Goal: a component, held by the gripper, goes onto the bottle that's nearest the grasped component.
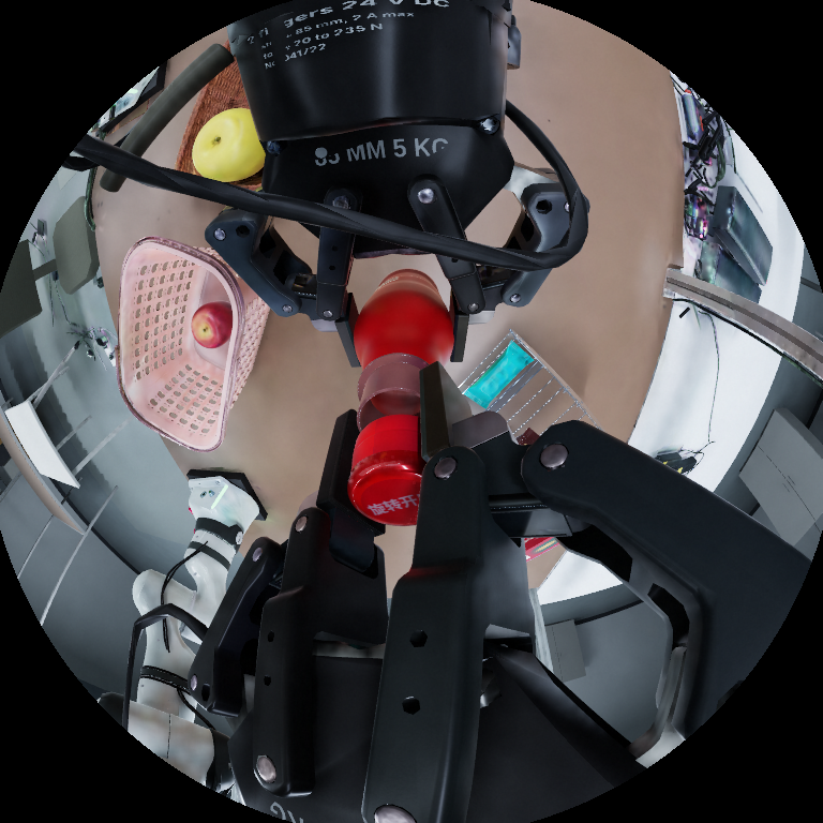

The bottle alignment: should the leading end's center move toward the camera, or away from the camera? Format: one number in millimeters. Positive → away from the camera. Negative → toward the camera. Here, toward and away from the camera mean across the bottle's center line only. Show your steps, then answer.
Leading end at [402, 450], bottle at [396, 423]
Gap along the axis ≈ 2.9 mm
Pushed straight on, it lands at [403, 444]
Its miss has a component of 20.1 px away from the camera
Scale that way ≈ 2.64 px/mm
Offset = 20.1 / 2.64 = 7.6 mm
=> -7.6
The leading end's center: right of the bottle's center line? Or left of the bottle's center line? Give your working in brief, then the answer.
Leading end at [402, 450], bottle at [396, 423]
Gap along the axis ≈ 2.9 mm
Pushed straight on, it lands at [403, 444]
Its miss has a component of 7.8 px right
Scale that way ≈ 3.36 px/mm
Offset = 7.8 / 3.36 = 2.3 mm
=> Right
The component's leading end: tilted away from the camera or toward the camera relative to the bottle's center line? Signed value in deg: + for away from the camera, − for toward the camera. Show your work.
If it were straight, the component would be seen about 41° from end-on
It's seen about 45° from end-on
Its tail end leans 45 - 41 = 4° away from the camera, so its leading end points toward the camera
=> -4
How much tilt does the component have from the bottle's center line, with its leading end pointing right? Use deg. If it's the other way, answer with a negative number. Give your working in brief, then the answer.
Leading end at [402, 450]
10 mm back along its center line: [401, 476]
If it were straight, that would be at [401, 474]
The difference has a component of 0.2 px right
At about 3.67 px/mm, that's 0.2 / 3.67 = 0.1 mm
Its tail end leans asin(0.1 / 10) = 1° that way, so its leading end points left
=> -1
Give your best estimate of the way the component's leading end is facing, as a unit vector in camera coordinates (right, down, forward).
[0.01, -0.61, 0.79]
